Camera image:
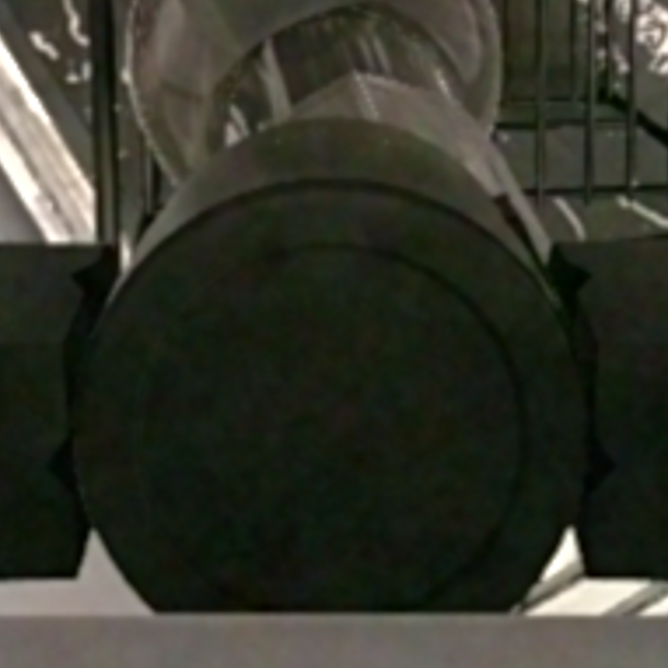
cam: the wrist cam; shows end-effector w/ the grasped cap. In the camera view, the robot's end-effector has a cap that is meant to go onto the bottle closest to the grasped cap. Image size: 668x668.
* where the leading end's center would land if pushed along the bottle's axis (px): (326, 281)
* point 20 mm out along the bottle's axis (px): (436, 389)
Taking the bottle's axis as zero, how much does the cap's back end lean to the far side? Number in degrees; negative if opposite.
-6
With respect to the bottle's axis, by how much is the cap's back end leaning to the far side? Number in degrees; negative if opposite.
-6
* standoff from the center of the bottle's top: 6.2 mm
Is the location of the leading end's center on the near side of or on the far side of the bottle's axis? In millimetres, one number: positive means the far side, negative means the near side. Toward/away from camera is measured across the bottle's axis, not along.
-1.7
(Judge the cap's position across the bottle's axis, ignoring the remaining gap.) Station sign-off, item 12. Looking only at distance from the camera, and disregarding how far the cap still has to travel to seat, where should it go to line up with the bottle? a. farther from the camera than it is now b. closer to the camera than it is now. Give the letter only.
a
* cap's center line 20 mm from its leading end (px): (331, 416)
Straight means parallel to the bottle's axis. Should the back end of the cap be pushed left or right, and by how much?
Right, 4°
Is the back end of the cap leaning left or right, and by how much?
Left, 4°
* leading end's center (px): (333, 310)
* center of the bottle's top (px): (395, 279)
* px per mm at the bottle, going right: 11.1
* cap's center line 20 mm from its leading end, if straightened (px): (360, 438)
